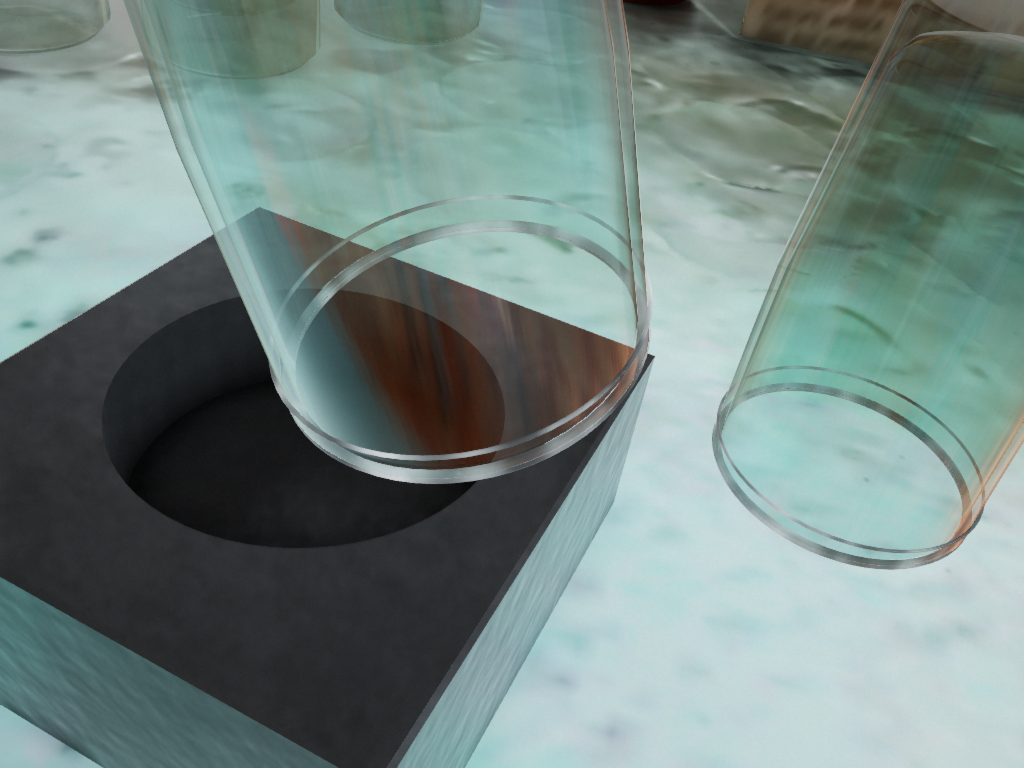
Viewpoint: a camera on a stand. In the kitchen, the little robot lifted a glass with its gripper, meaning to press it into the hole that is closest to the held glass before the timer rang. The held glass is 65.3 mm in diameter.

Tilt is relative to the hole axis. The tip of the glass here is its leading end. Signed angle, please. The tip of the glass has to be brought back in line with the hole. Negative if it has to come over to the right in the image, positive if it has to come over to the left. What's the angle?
16°
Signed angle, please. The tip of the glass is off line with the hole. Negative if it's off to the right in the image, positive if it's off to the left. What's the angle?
-16°
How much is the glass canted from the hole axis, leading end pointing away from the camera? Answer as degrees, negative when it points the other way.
6
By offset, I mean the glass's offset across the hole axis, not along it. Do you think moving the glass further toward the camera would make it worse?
No
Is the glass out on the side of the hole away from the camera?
Yes
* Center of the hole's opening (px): x=312, y=397
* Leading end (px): x=464, y=338
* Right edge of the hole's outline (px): x=504, y=405
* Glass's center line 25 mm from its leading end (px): x=436, y=222
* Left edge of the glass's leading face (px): x=285, y=365
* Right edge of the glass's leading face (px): x=648, y=311
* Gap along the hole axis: 11.2 mm
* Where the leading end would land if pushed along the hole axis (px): x=459, y=388
